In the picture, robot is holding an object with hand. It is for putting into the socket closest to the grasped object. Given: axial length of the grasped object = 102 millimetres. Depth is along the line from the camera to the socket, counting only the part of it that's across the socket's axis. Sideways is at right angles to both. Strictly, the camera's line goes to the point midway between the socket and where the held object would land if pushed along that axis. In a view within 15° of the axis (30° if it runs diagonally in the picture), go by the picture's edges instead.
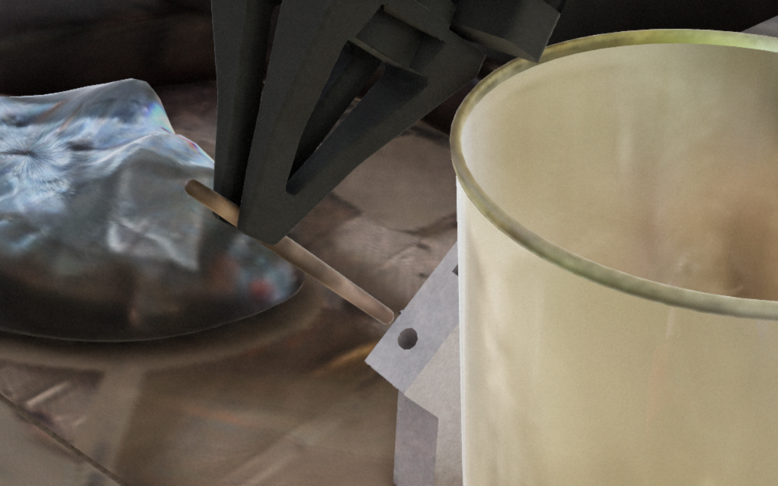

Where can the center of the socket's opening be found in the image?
[407, 338]
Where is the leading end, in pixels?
[390, 318]
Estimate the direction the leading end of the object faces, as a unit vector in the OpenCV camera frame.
[0.52, 0.37, 0.77]
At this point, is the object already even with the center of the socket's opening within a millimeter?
No
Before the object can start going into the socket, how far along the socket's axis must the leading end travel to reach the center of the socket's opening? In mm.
12.2 mm
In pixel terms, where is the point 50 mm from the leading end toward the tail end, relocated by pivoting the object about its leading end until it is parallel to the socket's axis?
[301, 255]
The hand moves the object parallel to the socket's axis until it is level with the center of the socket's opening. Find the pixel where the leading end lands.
[410, 333]
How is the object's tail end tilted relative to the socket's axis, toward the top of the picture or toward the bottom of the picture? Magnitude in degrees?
Down, 1 deg
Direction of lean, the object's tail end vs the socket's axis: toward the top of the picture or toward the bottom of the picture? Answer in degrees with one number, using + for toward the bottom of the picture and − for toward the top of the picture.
1
